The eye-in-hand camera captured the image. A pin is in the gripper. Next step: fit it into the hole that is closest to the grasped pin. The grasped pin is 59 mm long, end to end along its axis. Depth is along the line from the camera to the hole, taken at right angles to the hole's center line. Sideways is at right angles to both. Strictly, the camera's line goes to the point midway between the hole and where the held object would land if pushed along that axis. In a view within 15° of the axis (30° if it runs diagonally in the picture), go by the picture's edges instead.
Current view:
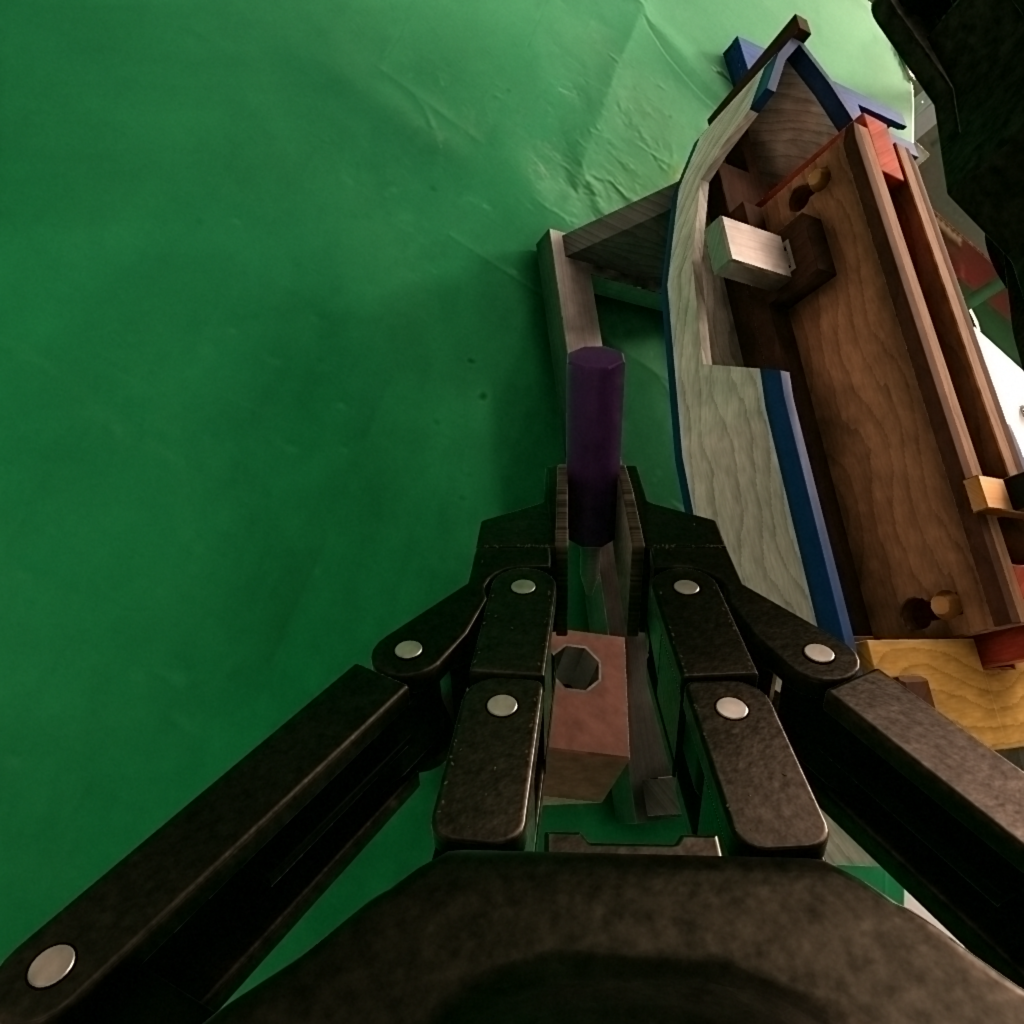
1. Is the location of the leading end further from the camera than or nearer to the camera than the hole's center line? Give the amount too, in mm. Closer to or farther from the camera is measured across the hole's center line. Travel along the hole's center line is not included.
Further, 1 mm

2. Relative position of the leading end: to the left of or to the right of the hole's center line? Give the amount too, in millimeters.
Left, 4 mm

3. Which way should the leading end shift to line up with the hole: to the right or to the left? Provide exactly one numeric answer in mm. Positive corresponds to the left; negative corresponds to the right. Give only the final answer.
-4

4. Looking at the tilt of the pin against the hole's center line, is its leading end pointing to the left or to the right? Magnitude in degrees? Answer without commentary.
Right, 15.2°

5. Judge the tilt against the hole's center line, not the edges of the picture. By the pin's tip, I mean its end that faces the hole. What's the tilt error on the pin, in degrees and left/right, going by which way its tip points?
15.2° right

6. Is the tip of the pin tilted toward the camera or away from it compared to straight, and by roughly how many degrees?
Toward the camera, 11.4°
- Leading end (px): (589, 593)
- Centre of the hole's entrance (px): (575, 667)
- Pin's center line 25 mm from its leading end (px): (591, 504)
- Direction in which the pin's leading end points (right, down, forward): [0.03, 0.83, 0.55]
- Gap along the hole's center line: 31 mm
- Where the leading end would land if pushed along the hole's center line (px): (563, 660)
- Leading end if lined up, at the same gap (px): (603, 601)
